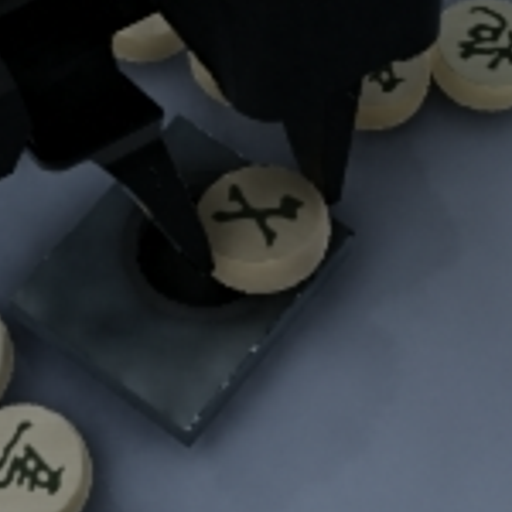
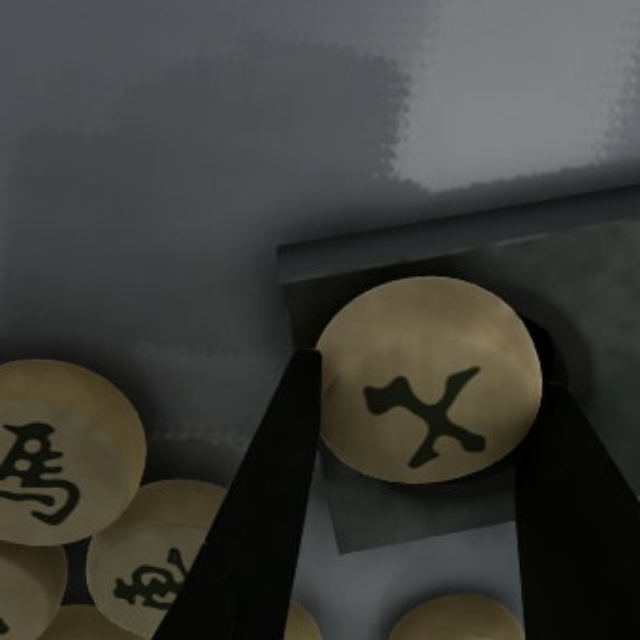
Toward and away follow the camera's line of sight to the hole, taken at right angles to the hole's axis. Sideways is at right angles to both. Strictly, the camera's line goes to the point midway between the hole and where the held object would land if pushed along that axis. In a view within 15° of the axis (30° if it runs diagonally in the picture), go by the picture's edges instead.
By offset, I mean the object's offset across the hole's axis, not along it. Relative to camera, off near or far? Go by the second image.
Near

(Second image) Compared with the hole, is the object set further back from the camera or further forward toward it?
Further forward

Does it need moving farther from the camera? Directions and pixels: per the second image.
Yes.

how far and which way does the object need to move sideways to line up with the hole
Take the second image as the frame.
4.7 mm right

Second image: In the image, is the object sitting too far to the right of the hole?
No

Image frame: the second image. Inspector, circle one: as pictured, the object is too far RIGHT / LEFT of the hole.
Left

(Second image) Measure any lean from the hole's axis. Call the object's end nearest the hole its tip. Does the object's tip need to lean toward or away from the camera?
It needs to lean away from the camera.

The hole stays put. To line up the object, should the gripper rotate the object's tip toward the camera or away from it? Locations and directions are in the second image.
Rotate the tip 10° away from the camera.

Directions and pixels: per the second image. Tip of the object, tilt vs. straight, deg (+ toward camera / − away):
10°

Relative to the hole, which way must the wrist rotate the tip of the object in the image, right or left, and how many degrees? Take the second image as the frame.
Left, 8 degrees

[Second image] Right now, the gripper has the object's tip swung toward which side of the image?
Right
